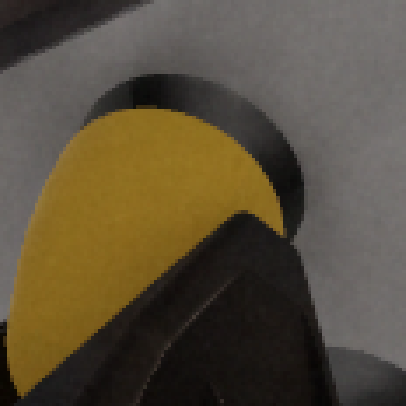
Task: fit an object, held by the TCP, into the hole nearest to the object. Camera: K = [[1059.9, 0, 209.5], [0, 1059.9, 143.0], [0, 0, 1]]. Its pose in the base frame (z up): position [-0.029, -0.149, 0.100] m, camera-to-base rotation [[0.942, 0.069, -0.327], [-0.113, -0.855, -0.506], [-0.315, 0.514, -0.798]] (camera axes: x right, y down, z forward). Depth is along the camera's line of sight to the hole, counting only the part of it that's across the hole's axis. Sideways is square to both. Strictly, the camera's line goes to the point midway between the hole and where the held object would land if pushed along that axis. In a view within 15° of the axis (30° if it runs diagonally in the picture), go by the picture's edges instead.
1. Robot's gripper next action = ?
Swing the object's back end 5 degrees away from the camera, pivoting on its leading end. Then push it straight in.
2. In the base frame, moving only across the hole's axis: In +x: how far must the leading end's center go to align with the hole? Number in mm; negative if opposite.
0
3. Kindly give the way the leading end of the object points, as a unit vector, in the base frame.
[-0.03, -0.08, -1.00]
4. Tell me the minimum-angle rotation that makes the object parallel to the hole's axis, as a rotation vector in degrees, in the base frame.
[4, -2, 0]
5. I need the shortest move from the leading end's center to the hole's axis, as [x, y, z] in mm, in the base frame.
[-0.3, -0.4, 0.0]
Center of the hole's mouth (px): (188, 180)
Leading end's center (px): (167, 215)
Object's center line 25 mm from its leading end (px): (97, 325)
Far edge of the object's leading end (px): (119, 293)
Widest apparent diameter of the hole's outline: 241 px
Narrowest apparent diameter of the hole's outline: 186 px
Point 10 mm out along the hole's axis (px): (163, 220)
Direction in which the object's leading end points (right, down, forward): [0.29, -0.45, 0.84]
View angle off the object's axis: 37 degrees
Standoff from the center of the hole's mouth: 9 mm
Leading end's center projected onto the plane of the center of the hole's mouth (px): (189, 178)
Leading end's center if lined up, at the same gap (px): (165, 217)
